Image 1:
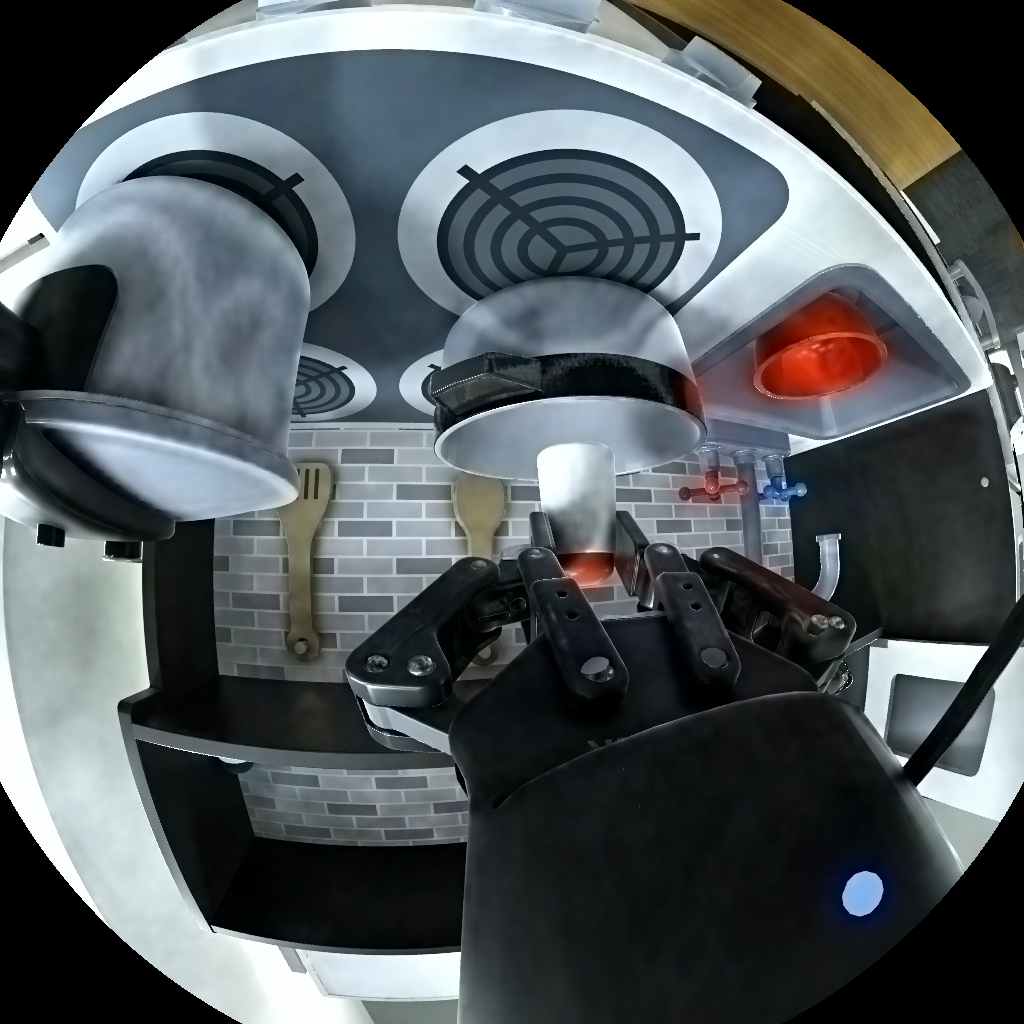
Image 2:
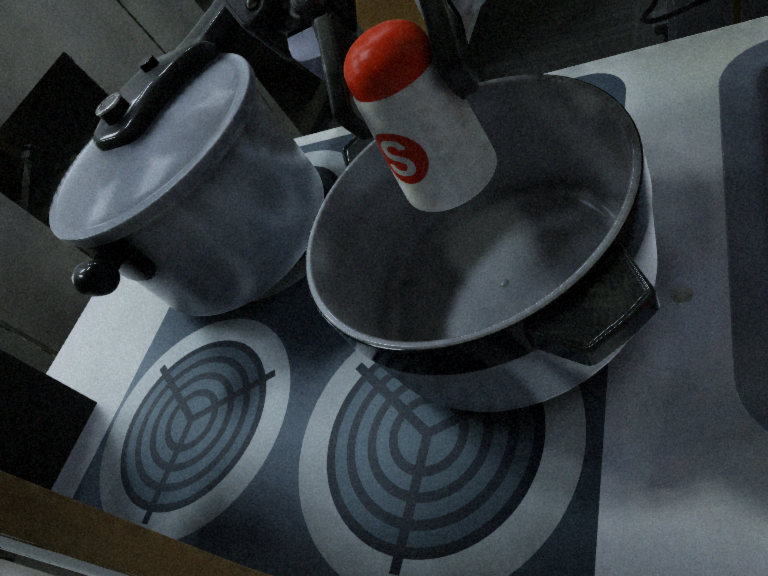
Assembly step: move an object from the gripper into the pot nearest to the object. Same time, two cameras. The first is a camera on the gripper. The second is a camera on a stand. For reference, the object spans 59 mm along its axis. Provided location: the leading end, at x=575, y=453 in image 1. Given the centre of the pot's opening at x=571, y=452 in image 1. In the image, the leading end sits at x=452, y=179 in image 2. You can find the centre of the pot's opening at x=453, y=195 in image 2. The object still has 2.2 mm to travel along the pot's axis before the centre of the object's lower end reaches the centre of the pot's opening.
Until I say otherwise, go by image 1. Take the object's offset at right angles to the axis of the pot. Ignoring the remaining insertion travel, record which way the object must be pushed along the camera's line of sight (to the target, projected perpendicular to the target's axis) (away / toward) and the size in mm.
Away, 5.2 mm
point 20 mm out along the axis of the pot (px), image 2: x=429, y=154
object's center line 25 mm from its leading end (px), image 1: x=578, y=508
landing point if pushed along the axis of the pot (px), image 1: x=575, y=448
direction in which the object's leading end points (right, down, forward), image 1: [-0.02, -0.98, 0.21]
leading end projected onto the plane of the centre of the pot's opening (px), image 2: x=455, y=183
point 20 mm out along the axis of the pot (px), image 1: x=573, y=495
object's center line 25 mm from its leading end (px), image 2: x=421, y=124

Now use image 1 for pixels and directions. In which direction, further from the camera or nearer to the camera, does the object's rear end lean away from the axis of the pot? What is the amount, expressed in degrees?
4° nearer

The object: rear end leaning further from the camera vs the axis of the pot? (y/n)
no
